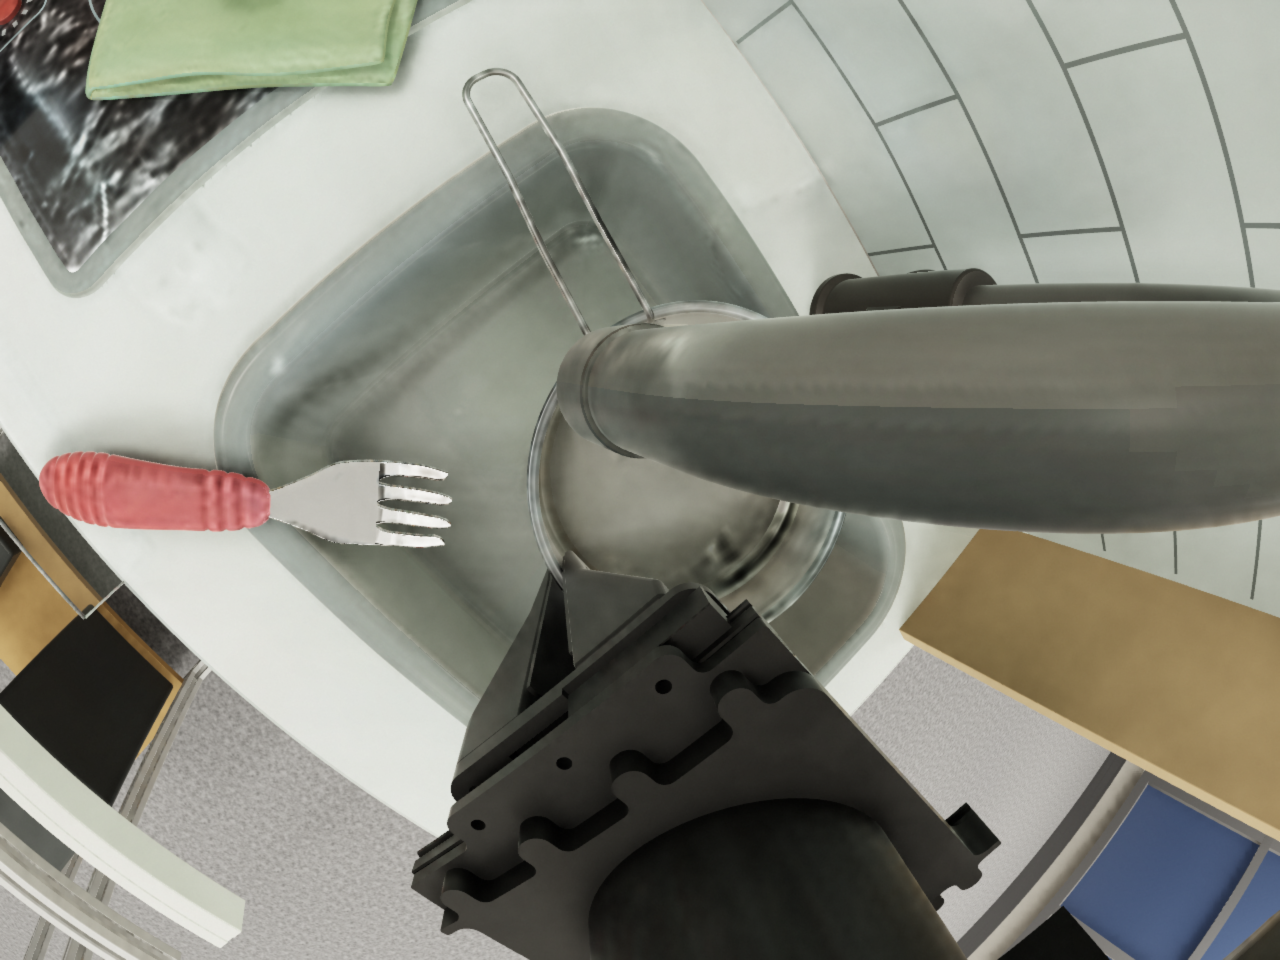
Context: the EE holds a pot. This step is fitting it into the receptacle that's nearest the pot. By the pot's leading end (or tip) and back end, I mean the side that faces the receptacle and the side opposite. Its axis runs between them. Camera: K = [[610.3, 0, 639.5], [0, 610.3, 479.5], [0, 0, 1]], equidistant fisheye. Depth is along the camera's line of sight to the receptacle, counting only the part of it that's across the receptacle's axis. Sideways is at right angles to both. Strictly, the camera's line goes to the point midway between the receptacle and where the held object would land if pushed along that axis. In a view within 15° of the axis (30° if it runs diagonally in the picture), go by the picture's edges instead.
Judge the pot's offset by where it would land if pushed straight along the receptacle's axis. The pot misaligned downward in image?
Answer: No
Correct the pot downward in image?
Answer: Yes
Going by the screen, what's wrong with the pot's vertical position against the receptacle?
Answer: It's high
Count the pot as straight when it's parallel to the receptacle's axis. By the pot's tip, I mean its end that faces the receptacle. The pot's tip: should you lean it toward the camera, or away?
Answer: toward
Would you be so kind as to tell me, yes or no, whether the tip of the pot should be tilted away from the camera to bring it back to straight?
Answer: No
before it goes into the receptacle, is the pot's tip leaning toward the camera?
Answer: no
